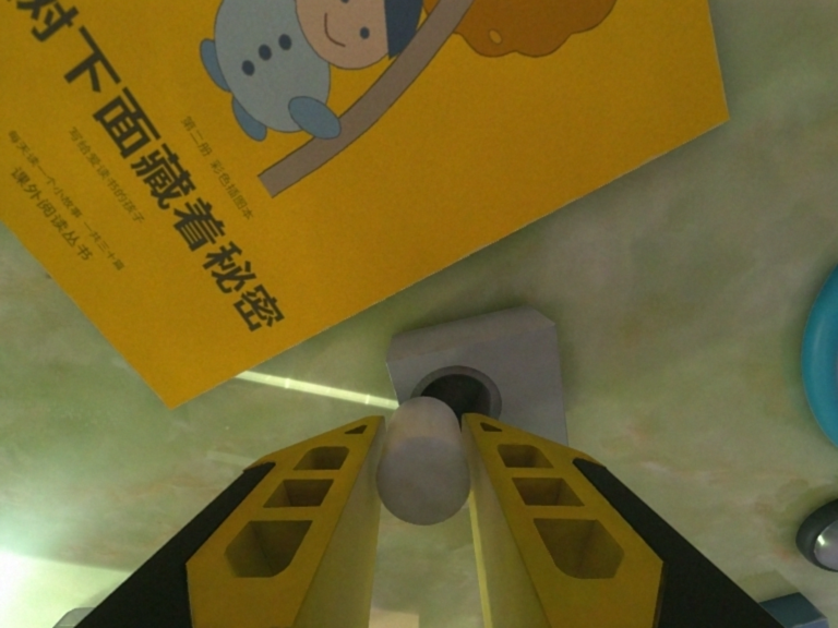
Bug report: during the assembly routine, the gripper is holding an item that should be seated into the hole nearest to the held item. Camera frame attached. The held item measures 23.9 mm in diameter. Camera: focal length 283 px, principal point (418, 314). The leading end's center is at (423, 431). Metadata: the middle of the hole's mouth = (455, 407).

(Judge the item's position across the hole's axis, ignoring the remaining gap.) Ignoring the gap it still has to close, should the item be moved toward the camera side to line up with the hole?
Yes

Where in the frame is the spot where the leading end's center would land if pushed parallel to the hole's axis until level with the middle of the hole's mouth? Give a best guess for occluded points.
(423, 425)

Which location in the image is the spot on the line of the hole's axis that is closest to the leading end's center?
(456, 413)

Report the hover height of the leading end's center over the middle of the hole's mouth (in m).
0.0032

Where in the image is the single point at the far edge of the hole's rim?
(457, 438)

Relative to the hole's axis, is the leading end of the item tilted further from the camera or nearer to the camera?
Further

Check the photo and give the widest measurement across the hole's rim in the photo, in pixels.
75

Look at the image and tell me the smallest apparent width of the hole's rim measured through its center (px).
65

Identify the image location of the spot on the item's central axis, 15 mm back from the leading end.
(423, 456)

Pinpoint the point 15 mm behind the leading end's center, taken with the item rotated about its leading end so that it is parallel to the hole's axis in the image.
(424, 467)
